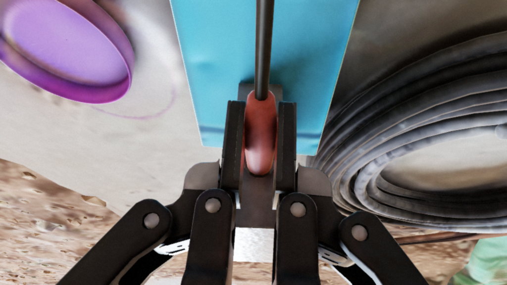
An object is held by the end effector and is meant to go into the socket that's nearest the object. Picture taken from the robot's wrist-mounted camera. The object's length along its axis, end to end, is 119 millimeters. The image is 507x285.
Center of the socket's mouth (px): x=259, y=164
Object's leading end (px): x=259, y=166
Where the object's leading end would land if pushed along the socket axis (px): x=259, y=168
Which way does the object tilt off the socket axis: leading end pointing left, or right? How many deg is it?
0 degrees
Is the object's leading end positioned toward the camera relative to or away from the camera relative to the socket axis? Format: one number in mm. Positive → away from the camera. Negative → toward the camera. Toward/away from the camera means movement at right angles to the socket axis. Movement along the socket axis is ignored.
-2.4
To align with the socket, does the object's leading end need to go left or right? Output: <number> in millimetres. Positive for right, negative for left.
0.0
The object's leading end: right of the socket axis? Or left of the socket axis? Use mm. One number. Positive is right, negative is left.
0.0
